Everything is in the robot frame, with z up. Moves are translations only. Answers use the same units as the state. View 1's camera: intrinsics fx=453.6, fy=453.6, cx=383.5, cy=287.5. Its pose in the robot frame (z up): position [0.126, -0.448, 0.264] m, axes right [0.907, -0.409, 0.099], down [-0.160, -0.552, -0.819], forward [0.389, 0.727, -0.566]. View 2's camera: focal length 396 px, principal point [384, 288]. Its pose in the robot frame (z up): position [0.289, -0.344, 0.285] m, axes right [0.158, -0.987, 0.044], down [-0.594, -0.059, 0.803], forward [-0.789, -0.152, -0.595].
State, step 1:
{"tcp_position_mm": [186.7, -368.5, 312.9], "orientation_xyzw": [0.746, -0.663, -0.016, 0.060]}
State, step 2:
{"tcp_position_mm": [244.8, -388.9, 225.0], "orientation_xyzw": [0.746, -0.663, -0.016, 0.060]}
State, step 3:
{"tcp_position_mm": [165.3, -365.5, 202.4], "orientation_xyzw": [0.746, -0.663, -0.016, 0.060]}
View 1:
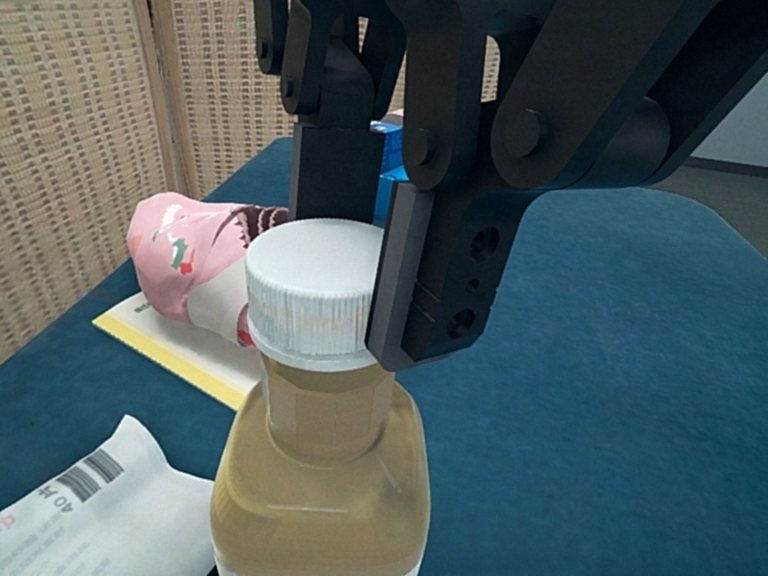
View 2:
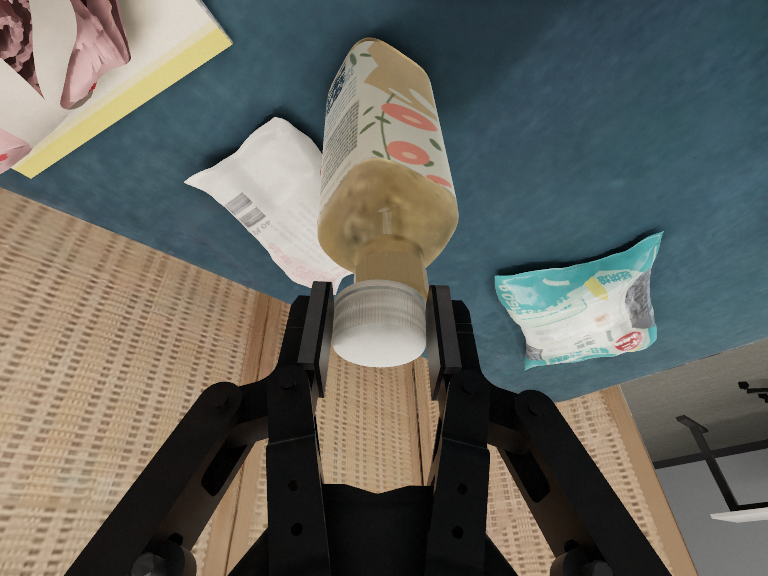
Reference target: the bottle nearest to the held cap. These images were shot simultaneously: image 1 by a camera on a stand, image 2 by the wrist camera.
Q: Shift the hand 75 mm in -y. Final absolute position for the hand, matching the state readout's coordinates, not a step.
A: [165.3, -440.5, 202.4]
